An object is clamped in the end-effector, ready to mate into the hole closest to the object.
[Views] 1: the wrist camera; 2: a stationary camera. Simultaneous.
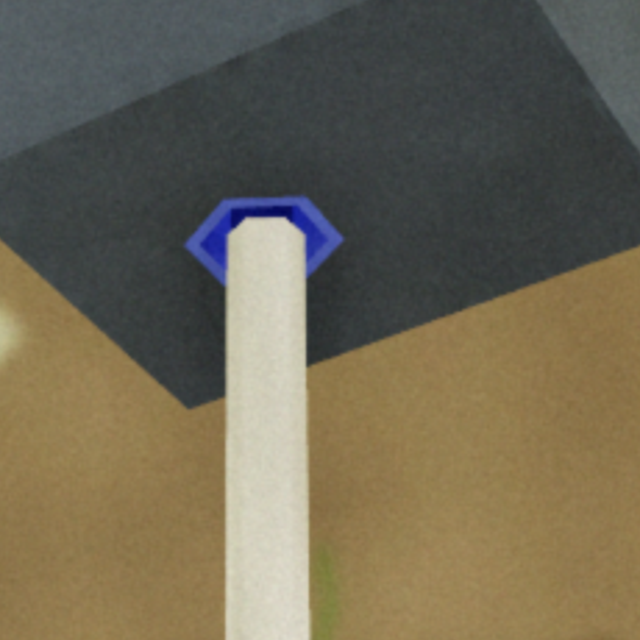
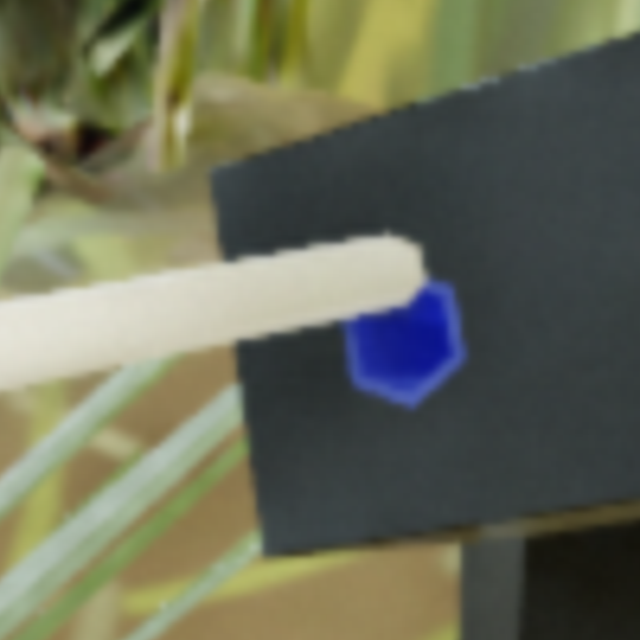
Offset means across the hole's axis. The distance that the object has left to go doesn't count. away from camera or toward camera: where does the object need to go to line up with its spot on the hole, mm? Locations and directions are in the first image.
away from camera, 4.7 mm
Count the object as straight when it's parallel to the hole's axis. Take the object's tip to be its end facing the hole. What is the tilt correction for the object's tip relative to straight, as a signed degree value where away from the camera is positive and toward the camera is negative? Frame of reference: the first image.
+9.9°
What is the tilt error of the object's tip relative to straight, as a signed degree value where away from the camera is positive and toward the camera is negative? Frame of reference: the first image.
-9.9°
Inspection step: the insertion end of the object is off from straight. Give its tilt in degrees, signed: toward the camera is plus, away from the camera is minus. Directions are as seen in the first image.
9.9°
